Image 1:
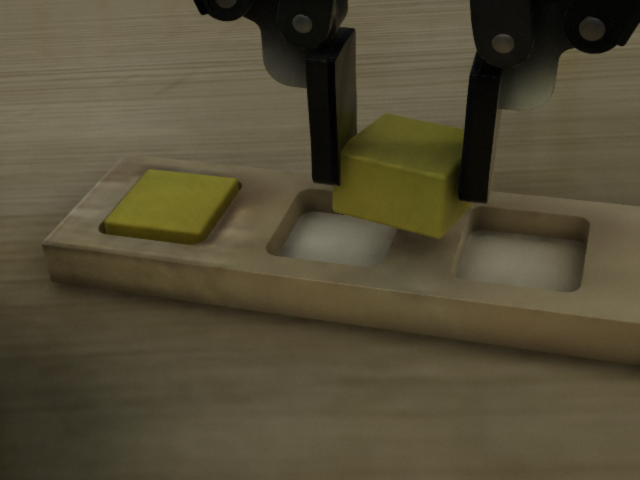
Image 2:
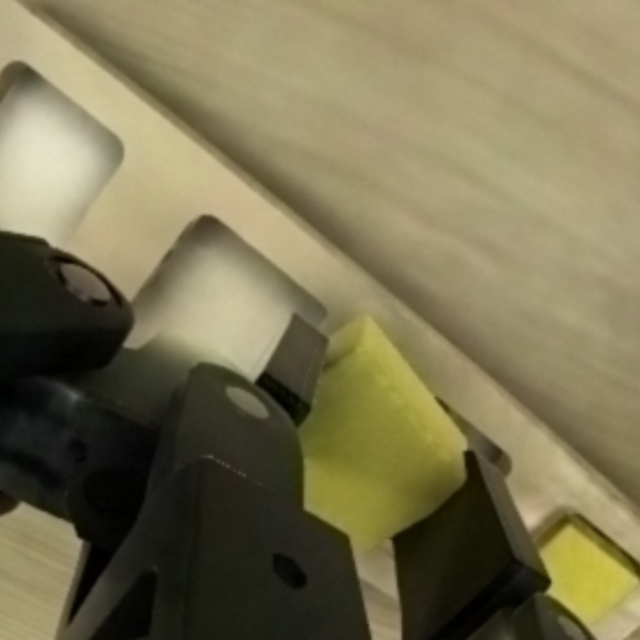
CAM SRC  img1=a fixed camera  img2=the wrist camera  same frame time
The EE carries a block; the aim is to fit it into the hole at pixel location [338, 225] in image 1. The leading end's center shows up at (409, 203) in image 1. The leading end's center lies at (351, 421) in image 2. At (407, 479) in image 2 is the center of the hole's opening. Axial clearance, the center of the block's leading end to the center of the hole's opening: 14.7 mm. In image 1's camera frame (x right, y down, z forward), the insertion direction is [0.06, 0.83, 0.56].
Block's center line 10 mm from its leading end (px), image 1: (411, 168)
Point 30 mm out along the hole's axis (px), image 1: (333, 131)
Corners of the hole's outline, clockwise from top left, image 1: (301, 186), (410, 198), (380, 268), (261, 253)
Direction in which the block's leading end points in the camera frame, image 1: [-0.01, 0.88, 0.48]
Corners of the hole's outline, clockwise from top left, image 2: (405, 371), (520, 464), (408, 571), (293, 492)
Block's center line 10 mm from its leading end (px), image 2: (346, 448)
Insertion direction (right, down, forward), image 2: [-0.04, -0.31, 0.95]
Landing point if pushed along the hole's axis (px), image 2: (350, 392)
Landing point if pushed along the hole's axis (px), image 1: (409, 249)
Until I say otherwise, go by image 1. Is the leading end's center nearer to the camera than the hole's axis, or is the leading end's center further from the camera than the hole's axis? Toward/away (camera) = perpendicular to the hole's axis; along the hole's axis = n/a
Nearer
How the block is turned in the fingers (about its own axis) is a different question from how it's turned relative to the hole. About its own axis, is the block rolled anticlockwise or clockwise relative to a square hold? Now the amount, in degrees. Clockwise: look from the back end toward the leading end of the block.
13.8° clockwise
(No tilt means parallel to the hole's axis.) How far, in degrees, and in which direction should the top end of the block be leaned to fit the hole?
3.7° to the left
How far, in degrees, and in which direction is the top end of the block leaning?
3.7° to the right
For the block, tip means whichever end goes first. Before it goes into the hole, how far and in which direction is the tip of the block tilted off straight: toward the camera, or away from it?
5.2° toward the camera
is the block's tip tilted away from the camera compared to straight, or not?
no
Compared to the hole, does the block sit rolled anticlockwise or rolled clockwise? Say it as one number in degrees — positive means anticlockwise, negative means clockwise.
-12.0
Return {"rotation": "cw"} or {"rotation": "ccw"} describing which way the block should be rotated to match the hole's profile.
{"rotation": "ccw"}
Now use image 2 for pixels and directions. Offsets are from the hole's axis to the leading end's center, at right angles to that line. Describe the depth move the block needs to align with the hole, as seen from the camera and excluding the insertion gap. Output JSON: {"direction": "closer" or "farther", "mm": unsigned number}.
{"direction": "farther", "mm": 21.5}
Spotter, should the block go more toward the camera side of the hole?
No
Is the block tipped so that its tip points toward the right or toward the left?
Its tip points toward the right.
